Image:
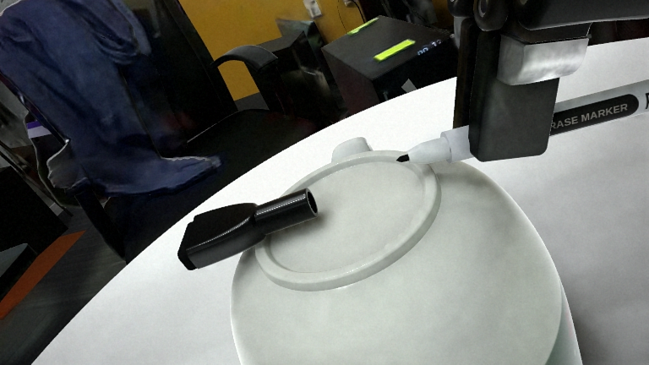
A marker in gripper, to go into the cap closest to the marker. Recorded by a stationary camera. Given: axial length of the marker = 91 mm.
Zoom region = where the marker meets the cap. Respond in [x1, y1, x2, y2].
[230, 20, 510, 300]
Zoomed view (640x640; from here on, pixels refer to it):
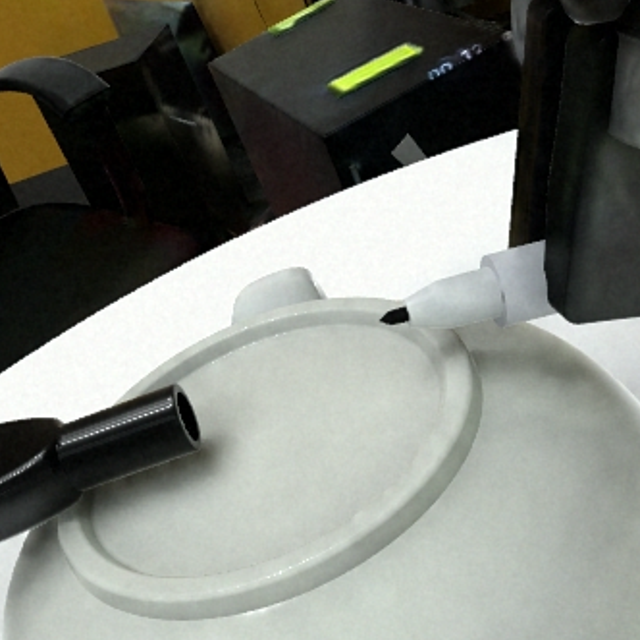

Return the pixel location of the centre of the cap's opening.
(187, 416)

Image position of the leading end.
(378, 321)

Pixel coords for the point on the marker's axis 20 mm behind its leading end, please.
(521, 284)

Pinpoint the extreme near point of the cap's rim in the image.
(181, 419)

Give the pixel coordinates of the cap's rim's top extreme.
(178, 391)

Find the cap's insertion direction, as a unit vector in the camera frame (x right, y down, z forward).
[-0.92, 0.34, 0.21]

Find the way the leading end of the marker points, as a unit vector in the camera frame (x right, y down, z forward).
[-0.97, 0.25, 0.00]

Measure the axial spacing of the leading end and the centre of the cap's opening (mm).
30 mm

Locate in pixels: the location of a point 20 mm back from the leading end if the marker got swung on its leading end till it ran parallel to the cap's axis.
(523, 268)

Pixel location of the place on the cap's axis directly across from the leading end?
(387, 344)

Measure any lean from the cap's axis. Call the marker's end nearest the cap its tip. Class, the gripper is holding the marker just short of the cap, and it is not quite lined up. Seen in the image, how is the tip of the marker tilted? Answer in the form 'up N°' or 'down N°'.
up 6°

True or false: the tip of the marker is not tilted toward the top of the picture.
False

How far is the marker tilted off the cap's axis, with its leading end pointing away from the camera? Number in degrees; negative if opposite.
-12

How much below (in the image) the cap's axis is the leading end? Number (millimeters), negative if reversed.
-3

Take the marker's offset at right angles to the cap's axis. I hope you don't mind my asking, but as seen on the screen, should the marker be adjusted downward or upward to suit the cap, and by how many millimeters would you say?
Downward, 3 mm
